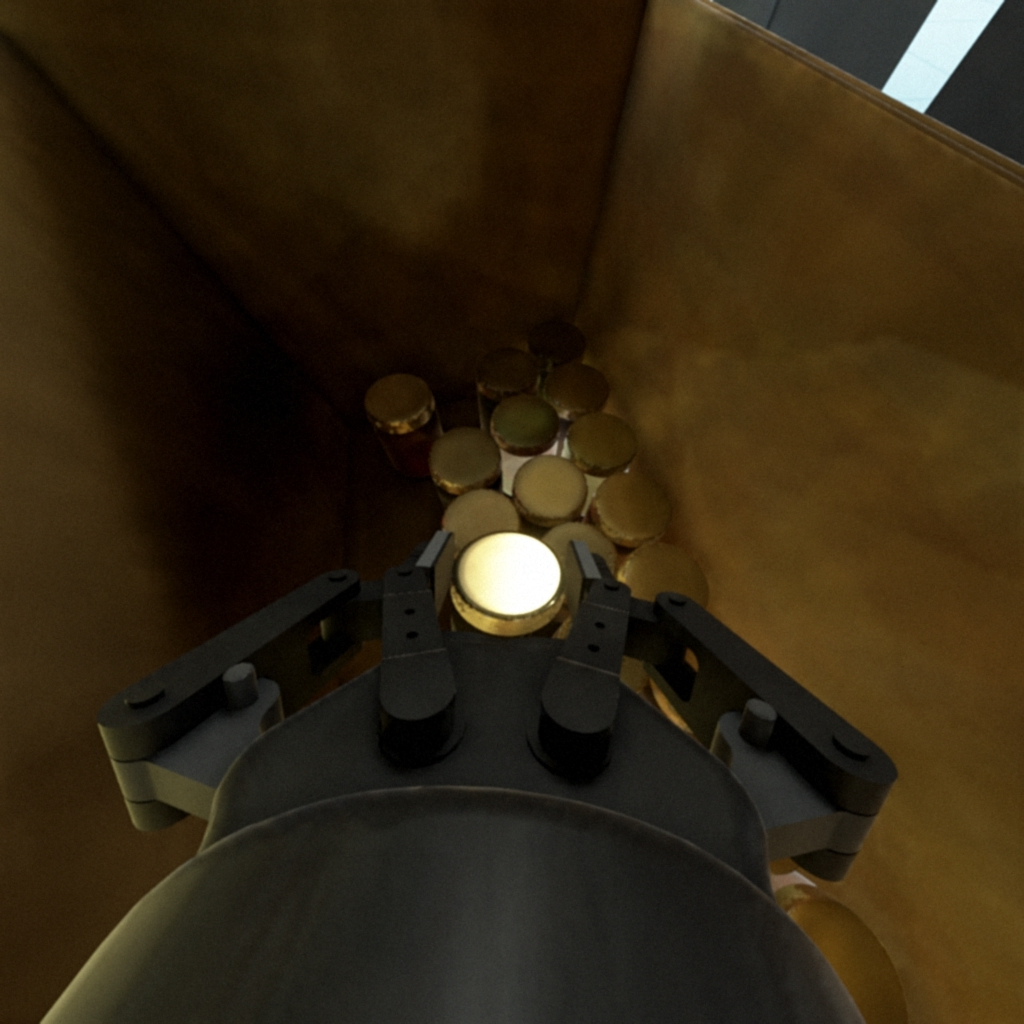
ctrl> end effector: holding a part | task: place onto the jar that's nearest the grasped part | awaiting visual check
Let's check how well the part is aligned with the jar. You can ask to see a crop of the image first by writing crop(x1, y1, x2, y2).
crop(380, 480, 580, 680)
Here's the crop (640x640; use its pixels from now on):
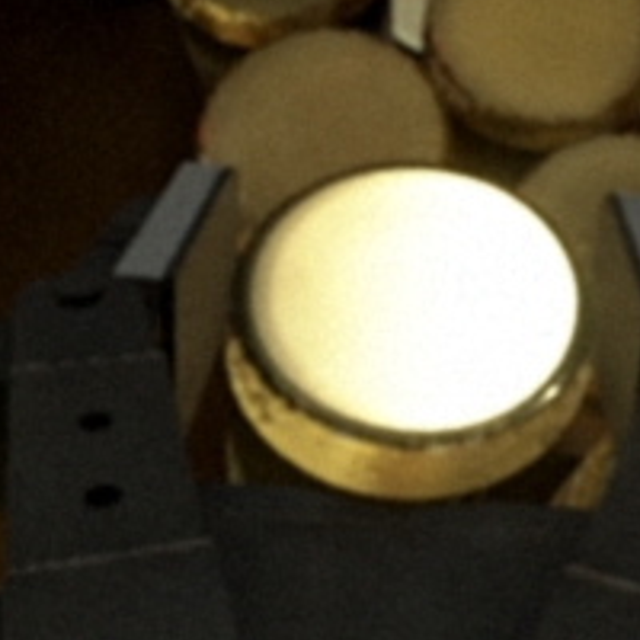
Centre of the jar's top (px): x=355, y=415
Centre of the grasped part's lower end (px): x=409, y=333
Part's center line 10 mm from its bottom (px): x=412, y=289
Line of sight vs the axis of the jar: 11 degrees
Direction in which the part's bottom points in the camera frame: [-0.05, 0.73, 0.68]
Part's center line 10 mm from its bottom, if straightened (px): x=408, y=314
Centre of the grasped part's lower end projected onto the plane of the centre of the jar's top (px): x=410, y=397

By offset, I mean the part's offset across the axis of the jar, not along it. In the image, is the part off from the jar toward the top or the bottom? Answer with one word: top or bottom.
top

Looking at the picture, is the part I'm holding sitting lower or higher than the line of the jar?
higher

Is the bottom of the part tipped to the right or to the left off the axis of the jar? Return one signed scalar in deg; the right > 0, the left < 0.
-3

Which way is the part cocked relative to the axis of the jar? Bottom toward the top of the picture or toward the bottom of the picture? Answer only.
Down

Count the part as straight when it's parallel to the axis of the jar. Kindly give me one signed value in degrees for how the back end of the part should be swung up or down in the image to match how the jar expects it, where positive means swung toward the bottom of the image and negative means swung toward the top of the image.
+21°
